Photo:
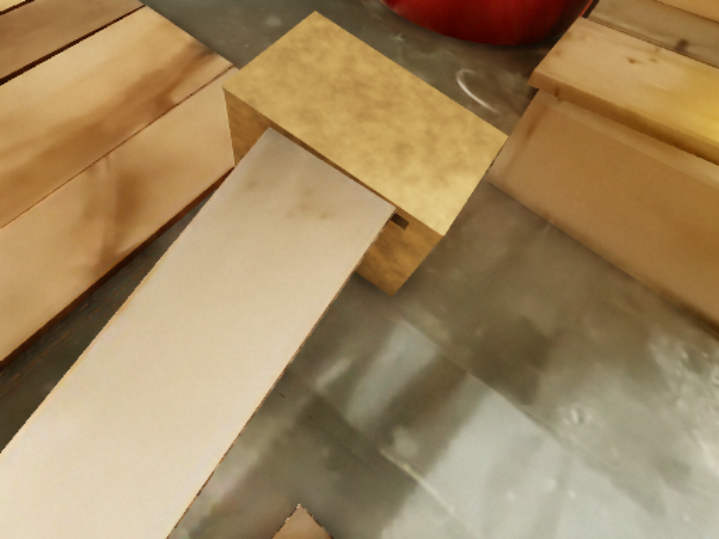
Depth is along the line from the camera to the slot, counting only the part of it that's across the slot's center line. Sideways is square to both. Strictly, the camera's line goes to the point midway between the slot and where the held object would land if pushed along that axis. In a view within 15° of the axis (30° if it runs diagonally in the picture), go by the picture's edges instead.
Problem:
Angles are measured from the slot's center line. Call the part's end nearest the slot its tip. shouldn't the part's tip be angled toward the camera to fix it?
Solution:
no

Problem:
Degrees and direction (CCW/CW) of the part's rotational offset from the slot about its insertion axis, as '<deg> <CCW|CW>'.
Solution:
1.7 CCW

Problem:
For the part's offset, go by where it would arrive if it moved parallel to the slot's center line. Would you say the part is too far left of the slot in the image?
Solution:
Yes

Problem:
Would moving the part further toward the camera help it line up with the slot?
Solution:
No
